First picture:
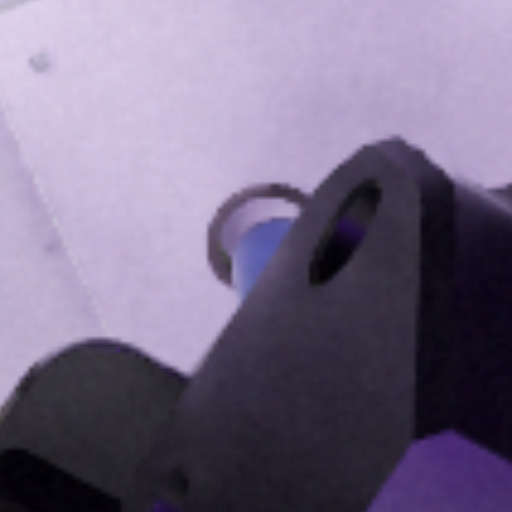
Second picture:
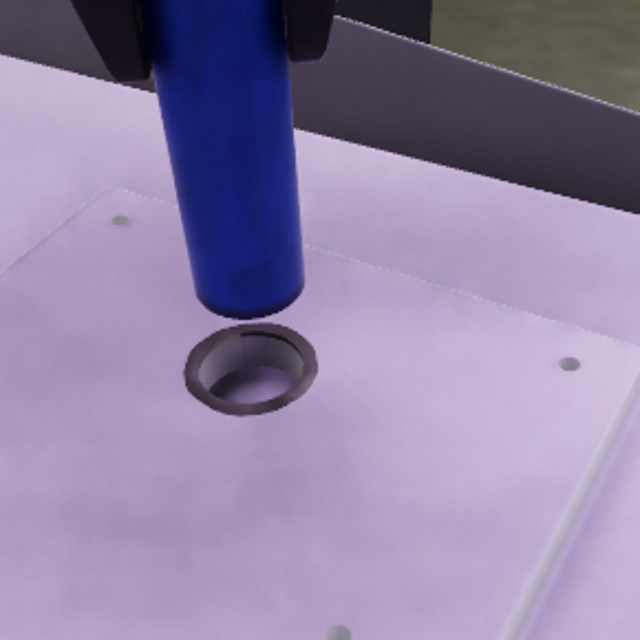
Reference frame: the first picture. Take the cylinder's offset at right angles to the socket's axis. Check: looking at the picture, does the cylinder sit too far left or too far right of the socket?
Too far right
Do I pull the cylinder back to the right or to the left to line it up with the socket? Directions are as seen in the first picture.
left
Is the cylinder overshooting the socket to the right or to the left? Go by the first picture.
right
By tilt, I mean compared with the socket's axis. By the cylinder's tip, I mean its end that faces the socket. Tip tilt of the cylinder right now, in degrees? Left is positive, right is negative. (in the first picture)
+3°
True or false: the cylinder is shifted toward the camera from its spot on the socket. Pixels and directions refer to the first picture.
True
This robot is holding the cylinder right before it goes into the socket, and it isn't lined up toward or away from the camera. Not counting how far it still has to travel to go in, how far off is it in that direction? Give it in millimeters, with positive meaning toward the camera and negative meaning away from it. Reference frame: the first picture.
+4 mm
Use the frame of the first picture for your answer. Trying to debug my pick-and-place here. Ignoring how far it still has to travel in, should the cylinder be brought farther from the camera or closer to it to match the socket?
Farther
